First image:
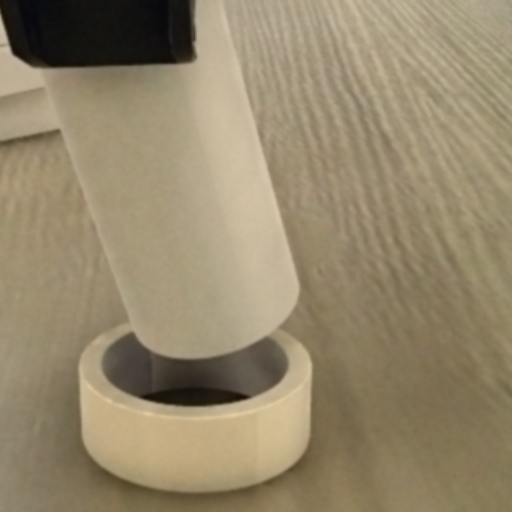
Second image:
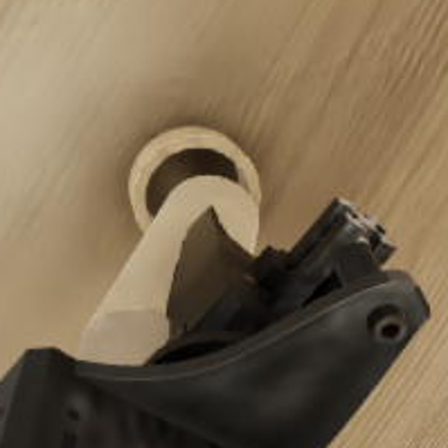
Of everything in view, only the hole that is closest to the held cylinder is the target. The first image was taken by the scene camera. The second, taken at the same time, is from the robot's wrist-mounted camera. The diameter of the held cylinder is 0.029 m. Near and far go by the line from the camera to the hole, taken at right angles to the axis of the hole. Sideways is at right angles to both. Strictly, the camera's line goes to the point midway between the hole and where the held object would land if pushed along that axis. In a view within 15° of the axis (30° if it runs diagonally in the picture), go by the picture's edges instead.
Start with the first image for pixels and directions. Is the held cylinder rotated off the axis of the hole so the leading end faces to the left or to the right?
right

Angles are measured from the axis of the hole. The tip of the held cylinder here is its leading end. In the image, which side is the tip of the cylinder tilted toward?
Right

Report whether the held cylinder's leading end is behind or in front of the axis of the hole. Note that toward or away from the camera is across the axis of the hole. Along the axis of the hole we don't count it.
in front

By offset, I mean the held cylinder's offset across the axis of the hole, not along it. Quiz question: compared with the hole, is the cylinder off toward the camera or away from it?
Toward it

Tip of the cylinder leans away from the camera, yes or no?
Yes

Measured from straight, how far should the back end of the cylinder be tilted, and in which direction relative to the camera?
10.5°, away from the camera
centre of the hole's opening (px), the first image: (194, 359)
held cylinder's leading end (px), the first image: (215, 305)
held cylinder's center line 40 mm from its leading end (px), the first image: (149, 100)
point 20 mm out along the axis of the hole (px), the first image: (193, 255)
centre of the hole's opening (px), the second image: (197, 197)
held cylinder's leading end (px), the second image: (210, 220)
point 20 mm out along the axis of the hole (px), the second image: (209, 217)
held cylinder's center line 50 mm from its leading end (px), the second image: (183, 288)
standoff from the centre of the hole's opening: 11.6 mm
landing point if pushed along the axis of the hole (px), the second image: (203, 209)
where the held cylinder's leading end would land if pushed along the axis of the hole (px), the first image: (215, 365)

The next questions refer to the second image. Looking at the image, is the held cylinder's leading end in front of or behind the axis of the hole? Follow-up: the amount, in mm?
behind, 4.3 mm
